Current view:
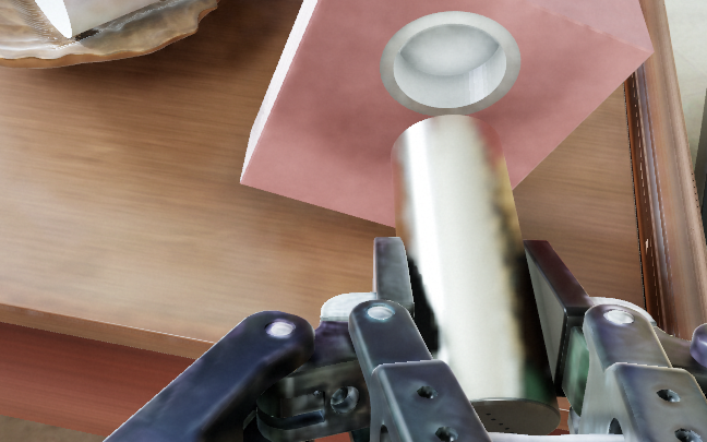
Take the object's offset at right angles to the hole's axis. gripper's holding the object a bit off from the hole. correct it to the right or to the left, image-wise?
to the right
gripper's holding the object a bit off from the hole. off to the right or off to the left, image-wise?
to the left
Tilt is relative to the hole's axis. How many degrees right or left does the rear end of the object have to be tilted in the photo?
5° left.
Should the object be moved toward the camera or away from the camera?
toward the camera
